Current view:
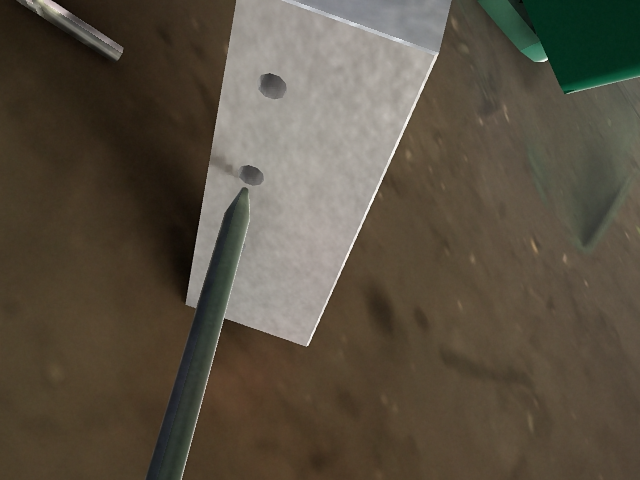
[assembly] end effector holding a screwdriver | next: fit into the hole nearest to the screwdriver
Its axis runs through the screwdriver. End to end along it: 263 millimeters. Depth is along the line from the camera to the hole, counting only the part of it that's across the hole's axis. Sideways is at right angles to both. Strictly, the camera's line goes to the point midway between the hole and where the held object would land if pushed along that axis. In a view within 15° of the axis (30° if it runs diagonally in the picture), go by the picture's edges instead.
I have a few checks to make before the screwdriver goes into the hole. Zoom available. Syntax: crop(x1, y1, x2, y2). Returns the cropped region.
crop(160, 140, 310, 290)
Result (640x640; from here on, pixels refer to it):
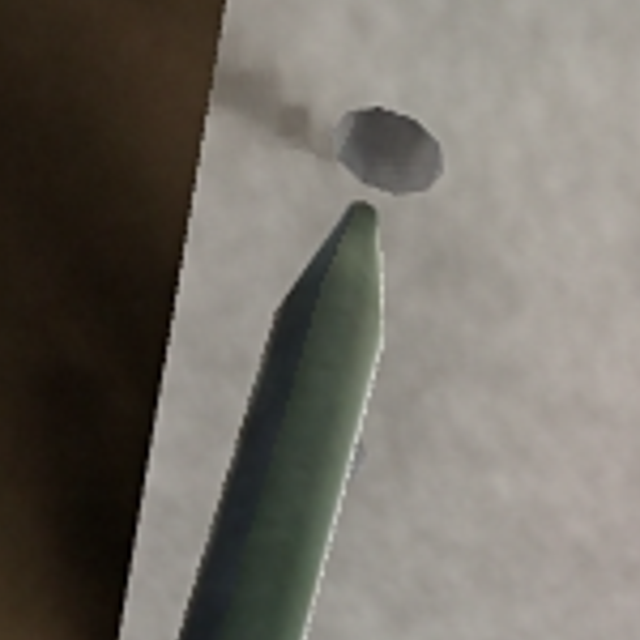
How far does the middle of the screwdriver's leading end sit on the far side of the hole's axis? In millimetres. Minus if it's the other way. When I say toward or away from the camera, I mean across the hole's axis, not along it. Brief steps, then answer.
Leading end at [361, 214], hole at [387, 151]
Gap along the axis ≈ 2.9 mm
Pushed straight in, it lands at [377, 178]
Its miss has a component of 29.4 px away from the camera
Scale that way ≈ 11.95 px/mm
Offset = 29.4 / 11.95 = 2.5 mm
So: 2.5
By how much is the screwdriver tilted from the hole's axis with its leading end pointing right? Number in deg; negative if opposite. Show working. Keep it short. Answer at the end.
Leading end at [361, 214]
20 mm back along its center line: [288, 471]
If it were straight, that would be at [243, 478]
The difference has a component of 37.8 px right
At about 19.46 px/mm, that's 37.8 / 19.46 = 1.9 mm
Its rear end leans asin(1.9 / 20) = 5° that way, so its leading end points left
So: -5
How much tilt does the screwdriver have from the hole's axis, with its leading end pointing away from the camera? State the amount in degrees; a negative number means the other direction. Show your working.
If it were straight, the screwdriver would be seen about 49° from end-on
It's seen about 44° from end-on
Its rear end leans 49 - 44 = 5° towards the camera, so its leading end points away from the camera
So: 5
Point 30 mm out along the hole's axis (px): [207, 557]
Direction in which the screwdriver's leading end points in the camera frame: [0.12, -0.71, 0.69]
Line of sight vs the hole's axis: 48°
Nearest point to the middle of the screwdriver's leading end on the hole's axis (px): [372, 186]
